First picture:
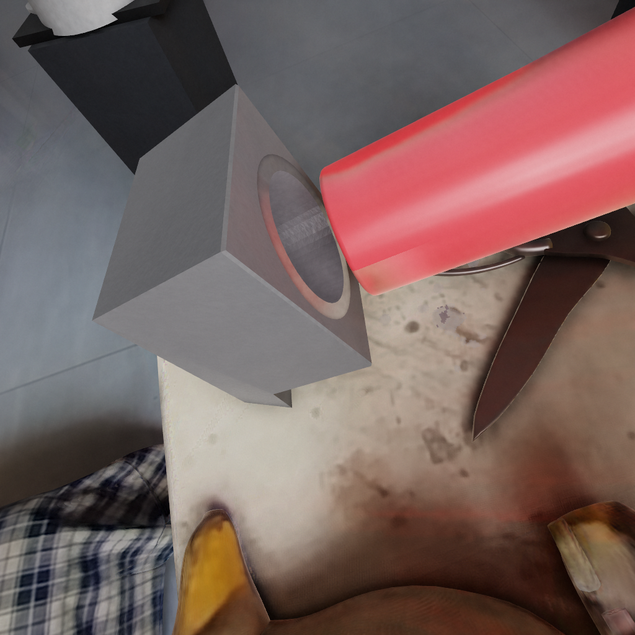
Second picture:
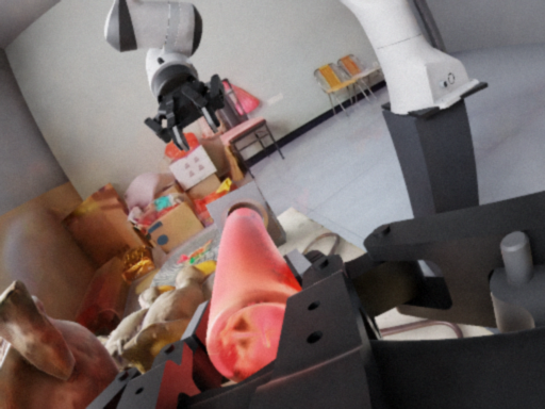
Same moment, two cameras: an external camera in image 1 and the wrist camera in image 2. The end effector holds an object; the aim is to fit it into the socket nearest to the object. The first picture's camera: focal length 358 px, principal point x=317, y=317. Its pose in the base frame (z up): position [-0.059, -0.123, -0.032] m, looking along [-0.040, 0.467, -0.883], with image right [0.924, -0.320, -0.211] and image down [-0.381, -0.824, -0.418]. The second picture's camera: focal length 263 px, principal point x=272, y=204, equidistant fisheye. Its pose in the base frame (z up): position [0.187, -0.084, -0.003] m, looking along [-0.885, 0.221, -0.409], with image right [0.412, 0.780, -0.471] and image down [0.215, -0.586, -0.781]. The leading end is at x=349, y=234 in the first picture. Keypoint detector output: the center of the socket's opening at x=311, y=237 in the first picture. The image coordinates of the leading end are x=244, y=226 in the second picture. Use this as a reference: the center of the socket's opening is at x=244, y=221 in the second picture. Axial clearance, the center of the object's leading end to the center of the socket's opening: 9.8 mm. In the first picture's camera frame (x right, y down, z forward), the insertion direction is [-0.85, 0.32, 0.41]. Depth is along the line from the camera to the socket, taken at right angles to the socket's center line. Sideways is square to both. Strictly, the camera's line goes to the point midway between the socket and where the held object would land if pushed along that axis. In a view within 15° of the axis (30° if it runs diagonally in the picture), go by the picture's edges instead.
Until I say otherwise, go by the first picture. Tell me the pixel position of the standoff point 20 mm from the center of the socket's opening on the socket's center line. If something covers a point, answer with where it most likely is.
x=377, y=205
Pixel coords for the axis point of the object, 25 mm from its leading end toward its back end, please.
x=439, y=193
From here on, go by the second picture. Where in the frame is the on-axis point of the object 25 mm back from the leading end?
x=245, y=231
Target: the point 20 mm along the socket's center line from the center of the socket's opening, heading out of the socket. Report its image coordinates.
x=243, y=223
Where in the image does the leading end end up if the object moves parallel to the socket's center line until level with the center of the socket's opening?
x=244, y=224
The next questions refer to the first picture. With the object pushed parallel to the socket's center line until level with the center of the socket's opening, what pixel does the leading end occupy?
x=318, y=248
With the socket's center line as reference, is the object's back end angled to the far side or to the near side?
Far side
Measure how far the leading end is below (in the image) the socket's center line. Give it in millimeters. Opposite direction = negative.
3.7
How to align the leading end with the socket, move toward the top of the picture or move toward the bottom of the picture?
Up
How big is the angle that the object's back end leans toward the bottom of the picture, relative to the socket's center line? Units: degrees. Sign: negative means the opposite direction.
1
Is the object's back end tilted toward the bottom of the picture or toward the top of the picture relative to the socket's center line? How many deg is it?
1 degree down
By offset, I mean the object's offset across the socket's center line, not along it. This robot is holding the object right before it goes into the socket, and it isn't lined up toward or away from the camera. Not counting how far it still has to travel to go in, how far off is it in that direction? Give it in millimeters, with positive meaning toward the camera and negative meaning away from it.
-1.5 mm
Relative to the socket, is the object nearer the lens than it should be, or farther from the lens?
Farther
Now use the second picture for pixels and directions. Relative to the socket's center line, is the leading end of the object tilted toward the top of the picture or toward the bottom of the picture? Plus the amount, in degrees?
2 degrees up
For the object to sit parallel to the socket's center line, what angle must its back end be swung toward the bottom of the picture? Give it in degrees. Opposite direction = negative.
-2
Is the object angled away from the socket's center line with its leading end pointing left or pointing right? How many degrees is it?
4 degrees left
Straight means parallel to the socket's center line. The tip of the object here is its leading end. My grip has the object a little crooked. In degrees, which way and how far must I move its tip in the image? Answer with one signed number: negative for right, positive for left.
-4°
